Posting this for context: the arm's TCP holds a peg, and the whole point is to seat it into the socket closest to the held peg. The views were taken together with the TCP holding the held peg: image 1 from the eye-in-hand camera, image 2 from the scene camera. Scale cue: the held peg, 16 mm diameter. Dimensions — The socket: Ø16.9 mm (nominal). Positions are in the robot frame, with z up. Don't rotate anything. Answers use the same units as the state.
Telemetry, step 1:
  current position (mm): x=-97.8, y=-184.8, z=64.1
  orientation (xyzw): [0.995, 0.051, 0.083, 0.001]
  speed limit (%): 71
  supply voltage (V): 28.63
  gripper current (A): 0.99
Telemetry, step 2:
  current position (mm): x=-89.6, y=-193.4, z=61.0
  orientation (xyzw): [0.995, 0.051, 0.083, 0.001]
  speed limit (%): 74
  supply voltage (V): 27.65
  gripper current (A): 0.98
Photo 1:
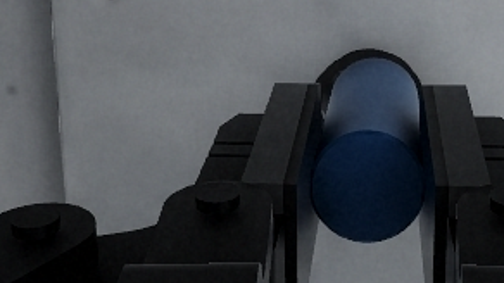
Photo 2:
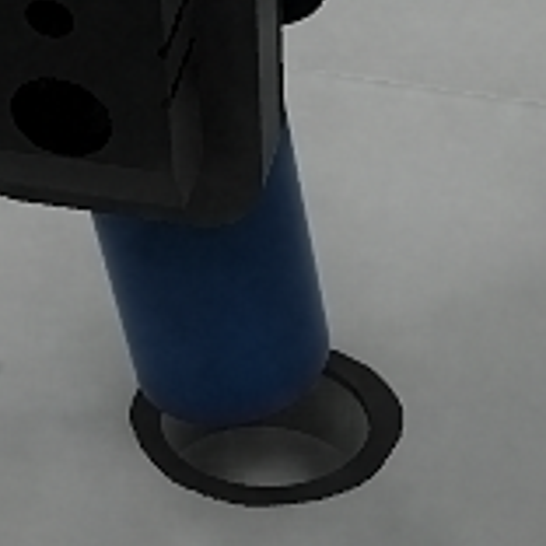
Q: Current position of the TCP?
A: x=-89.6, y=-193.4, z=61.0
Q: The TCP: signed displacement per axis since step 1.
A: x=8.2, y=-8.6, z=-3.1
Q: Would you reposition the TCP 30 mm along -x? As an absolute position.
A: x=-119.6, y=-193.4, z=61.0
